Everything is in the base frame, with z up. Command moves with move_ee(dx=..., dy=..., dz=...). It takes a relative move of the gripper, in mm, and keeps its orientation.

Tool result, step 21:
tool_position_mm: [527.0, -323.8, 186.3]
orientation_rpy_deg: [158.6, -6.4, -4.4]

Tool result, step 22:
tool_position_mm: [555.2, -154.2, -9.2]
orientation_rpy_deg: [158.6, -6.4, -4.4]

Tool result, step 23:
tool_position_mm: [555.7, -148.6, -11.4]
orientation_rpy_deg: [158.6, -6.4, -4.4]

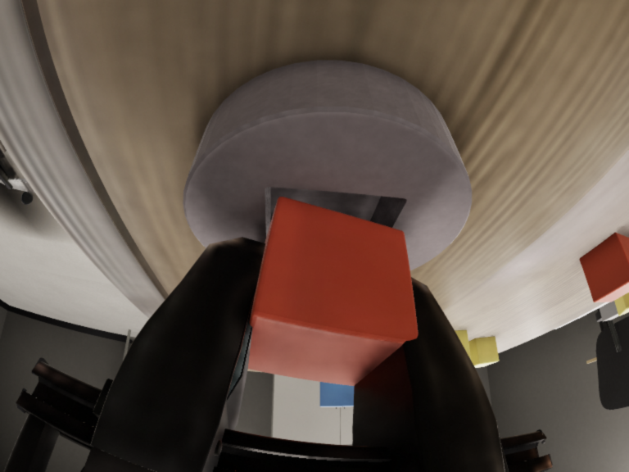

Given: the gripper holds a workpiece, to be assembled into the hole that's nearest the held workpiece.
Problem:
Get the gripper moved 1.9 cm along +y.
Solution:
move_ee(dx=0.0, dy=19.0, dz=0.0)
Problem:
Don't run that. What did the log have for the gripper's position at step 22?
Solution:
[555.2, -154.2, -9.2]
